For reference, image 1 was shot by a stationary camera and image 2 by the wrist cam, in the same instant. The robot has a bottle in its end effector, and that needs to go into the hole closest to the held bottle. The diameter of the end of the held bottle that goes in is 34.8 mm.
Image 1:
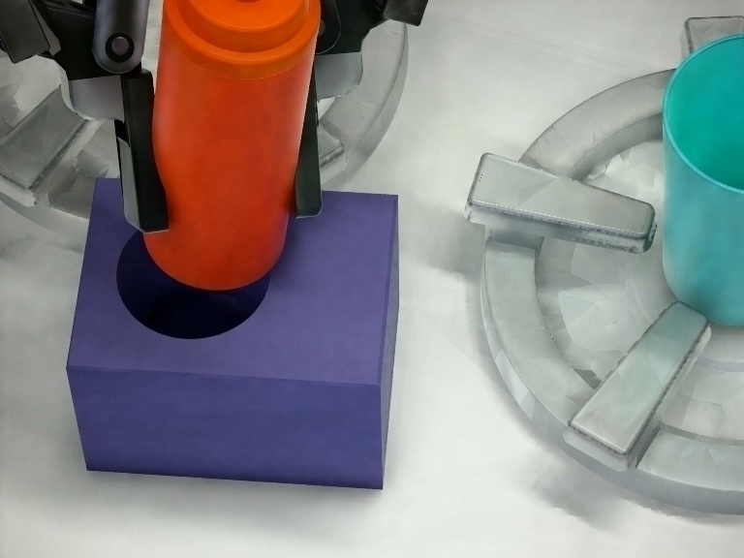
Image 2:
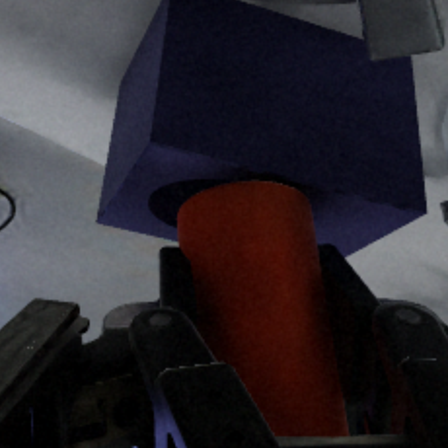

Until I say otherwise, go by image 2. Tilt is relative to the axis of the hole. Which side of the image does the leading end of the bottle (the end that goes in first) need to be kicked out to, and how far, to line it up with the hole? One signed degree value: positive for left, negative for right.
-8°

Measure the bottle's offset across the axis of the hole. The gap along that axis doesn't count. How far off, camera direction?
7.5 mm too close to the camera.

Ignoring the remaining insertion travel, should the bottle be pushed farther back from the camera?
Yes.

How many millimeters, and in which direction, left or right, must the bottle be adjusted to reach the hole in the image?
7.2 mm, left

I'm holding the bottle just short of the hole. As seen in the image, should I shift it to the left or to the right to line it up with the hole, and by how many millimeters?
To the left, 7.2 mm

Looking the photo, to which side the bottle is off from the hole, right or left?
Right
